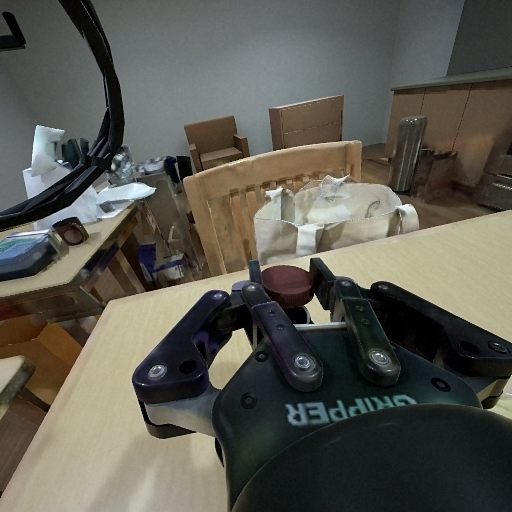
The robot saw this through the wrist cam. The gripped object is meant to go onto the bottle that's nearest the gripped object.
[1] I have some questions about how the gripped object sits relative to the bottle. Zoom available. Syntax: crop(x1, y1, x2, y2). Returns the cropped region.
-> crop(210, 250, 330, 370)
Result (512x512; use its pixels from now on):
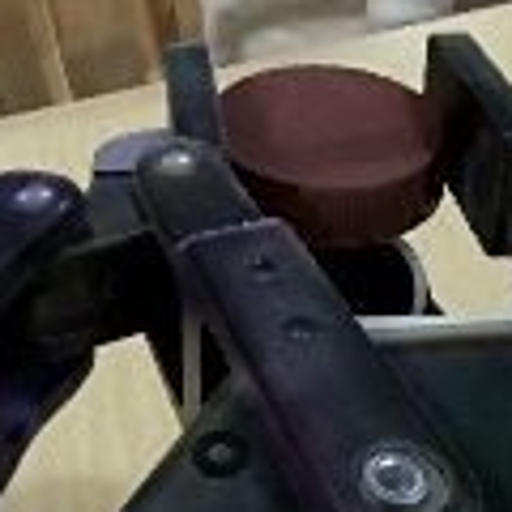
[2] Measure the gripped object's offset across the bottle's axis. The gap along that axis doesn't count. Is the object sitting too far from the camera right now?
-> Yes
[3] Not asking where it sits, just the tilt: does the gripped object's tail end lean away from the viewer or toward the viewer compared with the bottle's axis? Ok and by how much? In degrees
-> Away, 9.6°
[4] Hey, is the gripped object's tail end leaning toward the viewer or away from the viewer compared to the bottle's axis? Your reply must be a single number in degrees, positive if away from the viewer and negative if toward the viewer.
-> 9.6
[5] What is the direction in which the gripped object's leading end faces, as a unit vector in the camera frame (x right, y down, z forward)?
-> [0.01, 0.90, 0.43]
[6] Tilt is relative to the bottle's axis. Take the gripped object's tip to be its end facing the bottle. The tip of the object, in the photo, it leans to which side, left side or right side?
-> left
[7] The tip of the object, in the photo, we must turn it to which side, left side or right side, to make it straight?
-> right
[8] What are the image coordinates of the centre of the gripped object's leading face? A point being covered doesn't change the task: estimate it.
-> (321, 171)
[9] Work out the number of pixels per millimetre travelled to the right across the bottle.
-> 5.6
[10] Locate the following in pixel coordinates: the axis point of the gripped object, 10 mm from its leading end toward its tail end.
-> (324, 122)
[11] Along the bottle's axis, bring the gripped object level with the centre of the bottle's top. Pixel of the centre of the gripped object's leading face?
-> (331, 255)
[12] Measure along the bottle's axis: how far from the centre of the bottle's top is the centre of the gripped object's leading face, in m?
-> 0.0215 m
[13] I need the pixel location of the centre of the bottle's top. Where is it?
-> (328, 283)
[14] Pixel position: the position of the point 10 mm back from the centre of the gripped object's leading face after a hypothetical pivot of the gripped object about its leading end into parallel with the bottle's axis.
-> (316, 128)
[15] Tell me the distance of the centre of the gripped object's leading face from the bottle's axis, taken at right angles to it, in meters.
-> 0.0065 m
